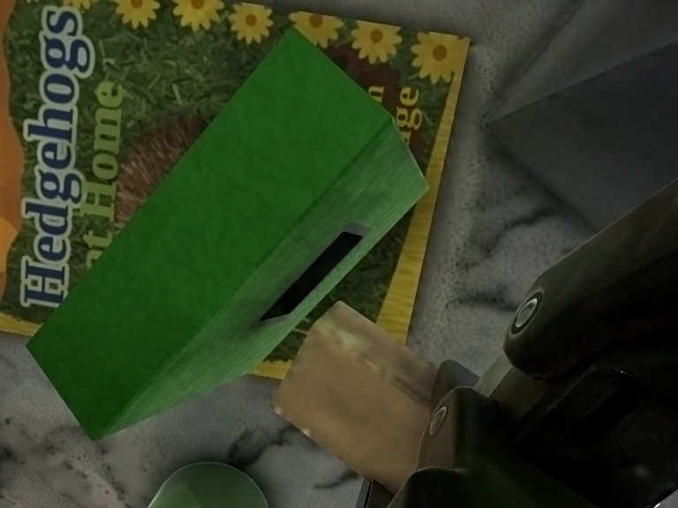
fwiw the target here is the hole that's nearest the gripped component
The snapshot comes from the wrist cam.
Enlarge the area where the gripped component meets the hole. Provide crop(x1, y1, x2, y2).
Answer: crop(130, 98, 540, 508)
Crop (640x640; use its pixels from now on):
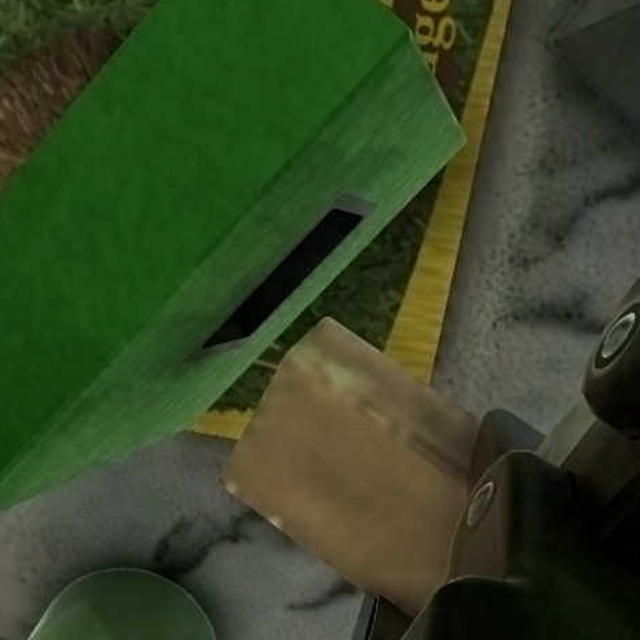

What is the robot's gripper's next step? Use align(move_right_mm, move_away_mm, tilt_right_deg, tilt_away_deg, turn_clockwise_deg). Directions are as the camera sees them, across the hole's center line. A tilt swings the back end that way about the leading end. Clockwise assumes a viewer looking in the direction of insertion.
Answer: align(13.6, 4.6, -14, 0, 15)

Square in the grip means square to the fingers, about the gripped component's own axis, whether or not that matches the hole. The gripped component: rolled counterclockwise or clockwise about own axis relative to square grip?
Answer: counterclockwise
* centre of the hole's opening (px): (287, 279)
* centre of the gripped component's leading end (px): (271, 396)
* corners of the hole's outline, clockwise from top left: (333, 207), (365, 216), (248, 337), (198, 349)
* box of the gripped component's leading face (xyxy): [214, 312, 327, 482]
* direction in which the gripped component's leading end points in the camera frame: [-0.83, -0.53, 0.19]
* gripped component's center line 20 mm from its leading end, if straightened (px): (365, 503)
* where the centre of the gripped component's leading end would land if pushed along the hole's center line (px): (216, 333)
